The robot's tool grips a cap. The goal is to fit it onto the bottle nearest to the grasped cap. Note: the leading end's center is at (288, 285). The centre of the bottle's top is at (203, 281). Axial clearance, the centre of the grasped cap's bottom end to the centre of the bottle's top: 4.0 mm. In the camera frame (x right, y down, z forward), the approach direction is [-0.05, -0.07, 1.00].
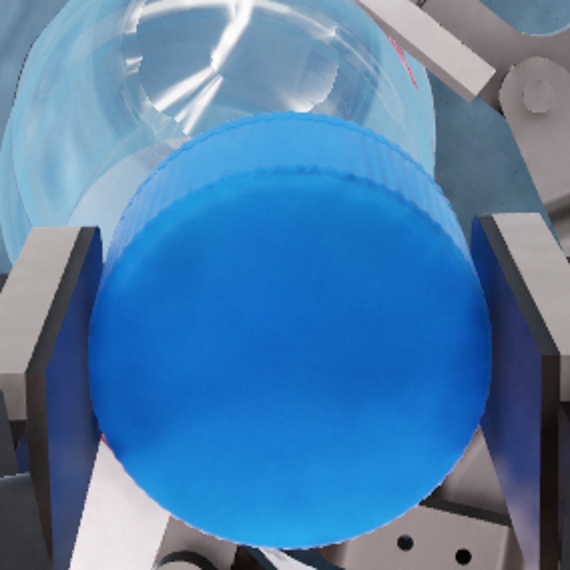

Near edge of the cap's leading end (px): (295, 109)
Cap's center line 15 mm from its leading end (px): (290, 344)
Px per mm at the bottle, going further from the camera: 8.6
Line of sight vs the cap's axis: 23°
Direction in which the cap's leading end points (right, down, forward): [-0.05, -0.16, 0.99]
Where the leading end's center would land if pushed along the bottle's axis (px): (287, 274)
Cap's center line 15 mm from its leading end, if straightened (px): (291, 332)
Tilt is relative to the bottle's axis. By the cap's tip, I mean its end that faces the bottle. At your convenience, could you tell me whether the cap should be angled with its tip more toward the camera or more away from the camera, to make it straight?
Away
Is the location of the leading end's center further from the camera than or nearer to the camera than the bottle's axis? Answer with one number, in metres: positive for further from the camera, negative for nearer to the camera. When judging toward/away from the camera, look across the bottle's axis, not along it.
-0.0010
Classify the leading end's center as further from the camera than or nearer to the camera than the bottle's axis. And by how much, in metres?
Nearer, 0.0010 m
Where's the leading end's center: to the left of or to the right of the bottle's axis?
Right
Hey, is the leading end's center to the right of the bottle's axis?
Yes
